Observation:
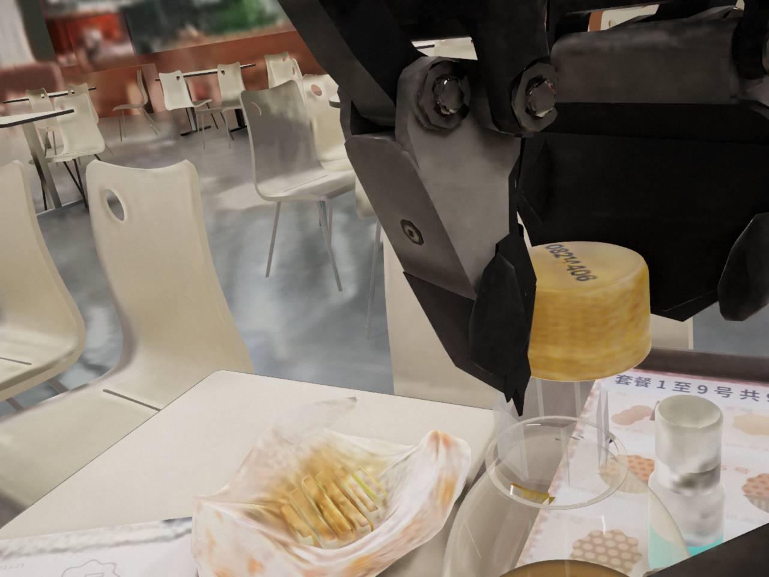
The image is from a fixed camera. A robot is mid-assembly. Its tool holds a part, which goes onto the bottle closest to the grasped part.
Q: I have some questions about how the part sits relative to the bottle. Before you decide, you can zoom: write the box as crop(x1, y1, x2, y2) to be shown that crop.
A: crop(460, 230, 720, 490)
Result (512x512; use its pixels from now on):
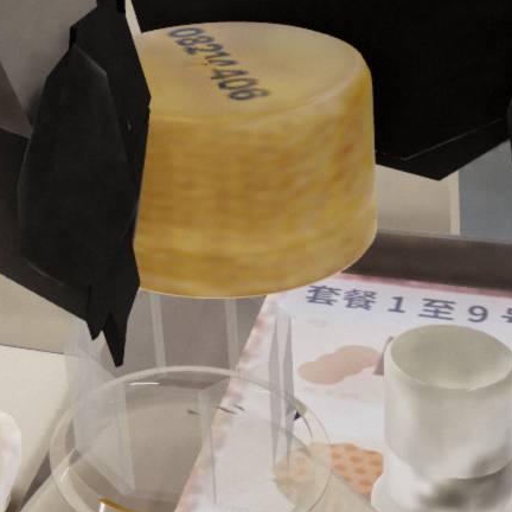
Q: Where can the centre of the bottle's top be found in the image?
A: (177, 330)
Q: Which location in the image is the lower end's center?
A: (218, 227)
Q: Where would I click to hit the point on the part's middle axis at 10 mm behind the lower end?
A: (213, 134)
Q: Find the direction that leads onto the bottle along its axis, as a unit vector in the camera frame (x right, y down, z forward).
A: [0.16, 0.91, 0.39]
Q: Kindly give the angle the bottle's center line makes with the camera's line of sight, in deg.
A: 56
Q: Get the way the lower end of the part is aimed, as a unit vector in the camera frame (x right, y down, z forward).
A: [0.15, 0.93, 0.35]
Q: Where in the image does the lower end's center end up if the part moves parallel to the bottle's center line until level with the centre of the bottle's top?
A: (224, 342)
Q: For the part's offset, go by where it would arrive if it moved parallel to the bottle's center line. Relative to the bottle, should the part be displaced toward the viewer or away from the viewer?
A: Away from the viewer
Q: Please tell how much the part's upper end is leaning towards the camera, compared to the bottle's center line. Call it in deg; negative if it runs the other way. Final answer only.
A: -3
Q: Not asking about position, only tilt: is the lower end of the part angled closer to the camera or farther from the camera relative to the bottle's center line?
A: closer
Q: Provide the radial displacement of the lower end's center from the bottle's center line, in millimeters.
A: 5
